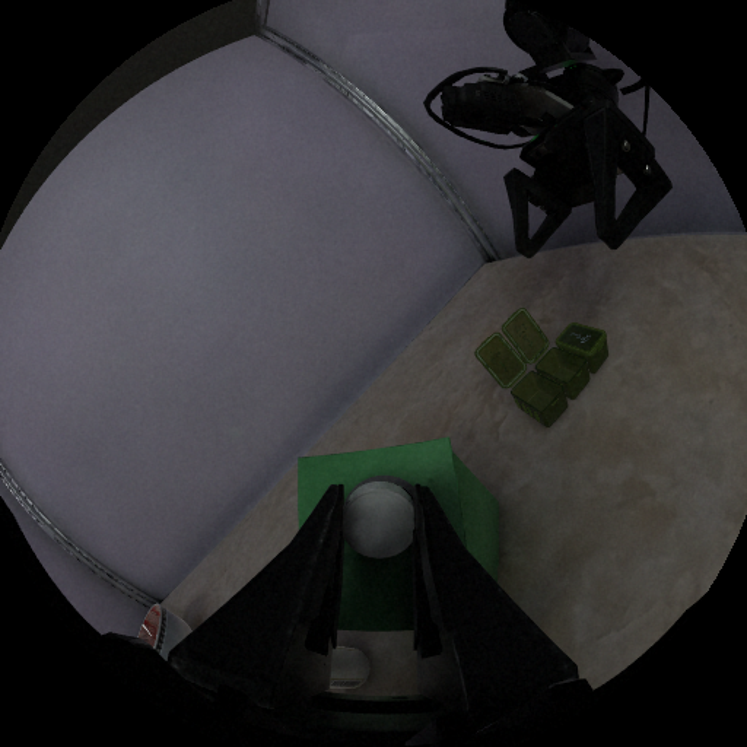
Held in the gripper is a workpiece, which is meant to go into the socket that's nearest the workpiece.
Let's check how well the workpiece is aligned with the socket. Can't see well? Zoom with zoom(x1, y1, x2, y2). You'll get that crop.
zoom(290, 440, 440, 590)
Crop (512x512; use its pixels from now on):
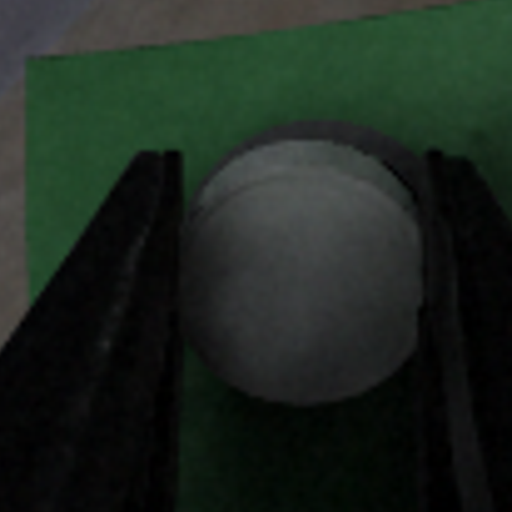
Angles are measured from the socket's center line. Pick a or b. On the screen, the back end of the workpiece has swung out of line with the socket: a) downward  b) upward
a
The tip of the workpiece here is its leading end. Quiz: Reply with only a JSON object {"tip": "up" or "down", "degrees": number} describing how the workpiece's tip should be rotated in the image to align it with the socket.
{"tip": "down", "degrees": 20}
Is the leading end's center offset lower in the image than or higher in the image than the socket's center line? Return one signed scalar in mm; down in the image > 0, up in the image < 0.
-0.4
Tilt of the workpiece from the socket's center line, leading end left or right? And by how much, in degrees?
10° left
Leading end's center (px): (304, 254)
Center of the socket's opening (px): (315, 259)
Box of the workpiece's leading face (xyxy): [184, 140, 425, 360]
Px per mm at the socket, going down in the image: 7.7
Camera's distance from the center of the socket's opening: 12.2 cm
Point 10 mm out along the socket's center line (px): (298, 257)
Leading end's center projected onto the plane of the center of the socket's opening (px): (316, 255)
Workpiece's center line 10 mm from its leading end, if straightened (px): (286, 253)
